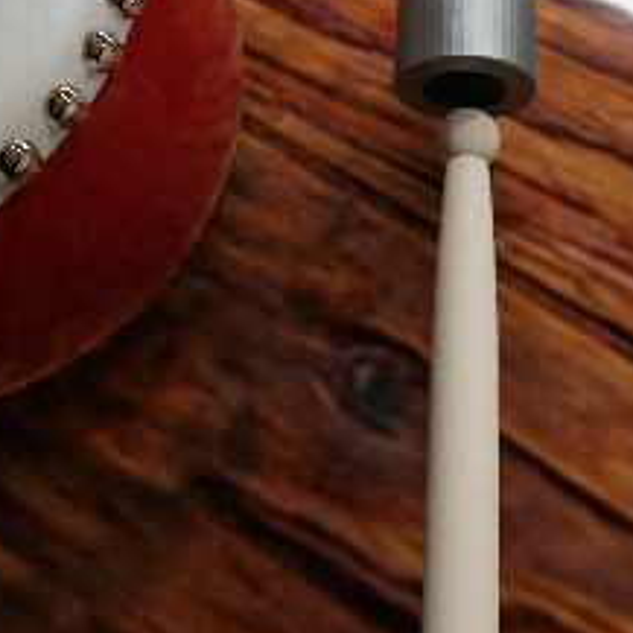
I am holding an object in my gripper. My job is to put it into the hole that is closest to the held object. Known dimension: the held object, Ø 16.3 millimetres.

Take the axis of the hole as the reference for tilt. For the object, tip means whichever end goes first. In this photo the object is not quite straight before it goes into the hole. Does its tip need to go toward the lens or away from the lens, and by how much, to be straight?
Toward the lens, 5°
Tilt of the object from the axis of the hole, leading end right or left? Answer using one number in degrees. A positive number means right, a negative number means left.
0
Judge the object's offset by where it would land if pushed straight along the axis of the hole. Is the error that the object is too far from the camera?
Yes
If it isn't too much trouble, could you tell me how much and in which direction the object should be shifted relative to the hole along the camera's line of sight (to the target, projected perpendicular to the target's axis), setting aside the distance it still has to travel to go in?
6.9 mm toward the camera
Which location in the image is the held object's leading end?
(468, 112)
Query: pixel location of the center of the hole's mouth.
(464, 91)
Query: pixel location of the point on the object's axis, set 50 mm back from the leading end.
(465, 301)
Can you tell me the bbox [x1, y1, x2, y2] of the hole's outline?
[421, 70, 508, 110]
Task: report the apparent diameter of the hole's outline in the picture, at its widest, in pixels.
87 px
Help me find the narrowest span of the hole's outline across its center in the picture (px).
40 px
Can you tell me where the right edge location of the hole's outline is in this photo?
(509, 92)
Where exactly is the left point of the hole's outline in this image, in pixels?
(420, 90)
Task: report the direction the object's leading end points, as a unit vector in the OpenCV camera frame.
[0.04, -0.88, 0.47]
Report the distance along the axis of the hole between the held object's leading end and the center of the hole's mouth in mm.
2.5 mm
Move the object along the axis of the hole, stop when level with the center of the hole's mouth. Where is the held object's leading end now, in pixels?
(468, 103)
